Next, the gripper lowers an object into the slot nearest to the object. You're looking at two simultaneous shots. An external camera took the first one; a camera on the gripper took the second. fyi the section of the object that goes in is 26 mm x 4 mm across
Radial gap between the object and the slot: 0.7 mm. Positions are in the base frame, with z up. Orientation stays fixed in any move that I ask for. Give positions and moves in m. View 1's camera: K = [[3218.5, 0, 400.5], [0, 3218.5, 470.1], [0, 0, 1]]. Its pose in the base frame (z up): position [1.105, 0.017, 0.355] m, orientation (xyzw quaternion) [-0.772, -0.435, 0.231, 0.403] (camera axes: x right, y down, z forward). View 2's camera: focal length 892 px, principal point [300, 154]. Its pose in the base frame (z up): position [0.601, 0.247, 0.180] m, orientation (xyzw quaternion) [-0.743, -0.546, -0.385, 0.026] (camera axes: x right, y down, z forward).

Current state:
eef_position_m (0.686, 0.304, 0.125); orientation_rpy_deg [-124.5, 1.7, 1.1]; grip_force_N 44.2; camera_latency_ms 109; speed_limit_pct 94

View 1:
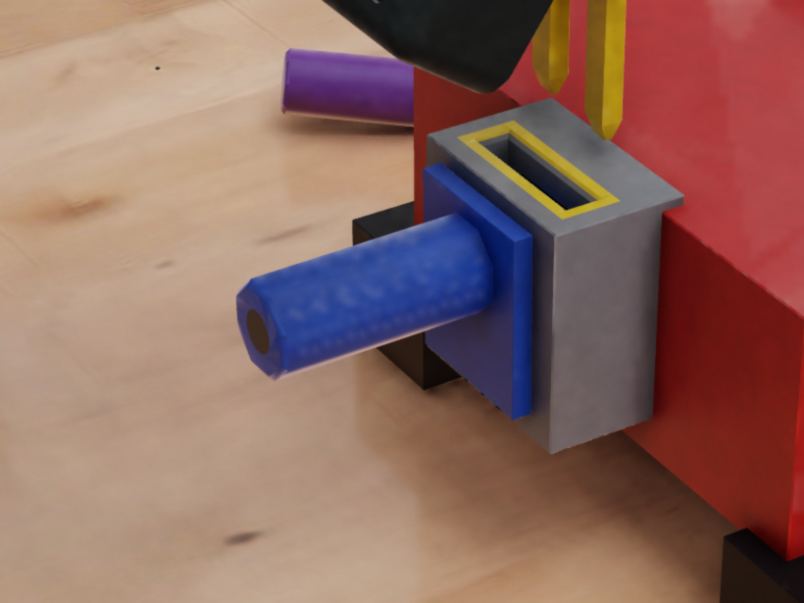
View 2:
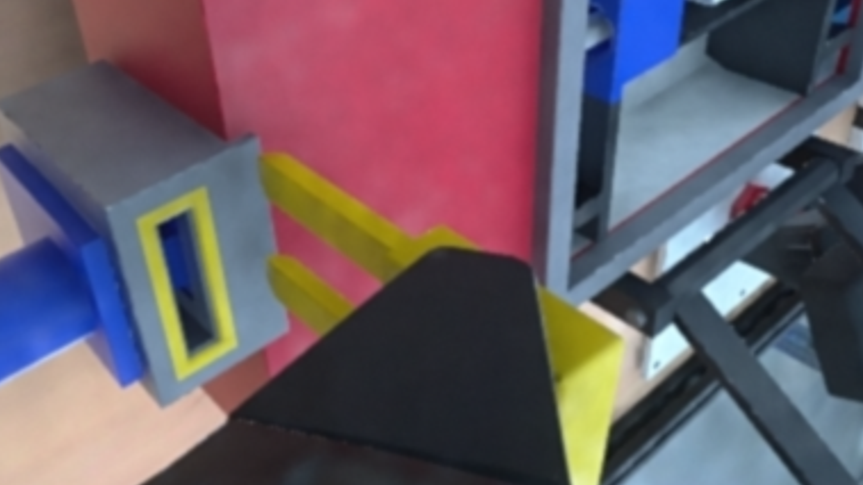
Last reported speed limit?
94%

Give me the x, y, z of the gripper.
(0.686, 0.304, 0.125)

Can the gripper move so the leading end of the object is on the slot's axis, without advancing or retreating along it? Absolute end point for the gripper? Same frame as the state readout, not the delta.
(0.694, 0.290, 0.125)
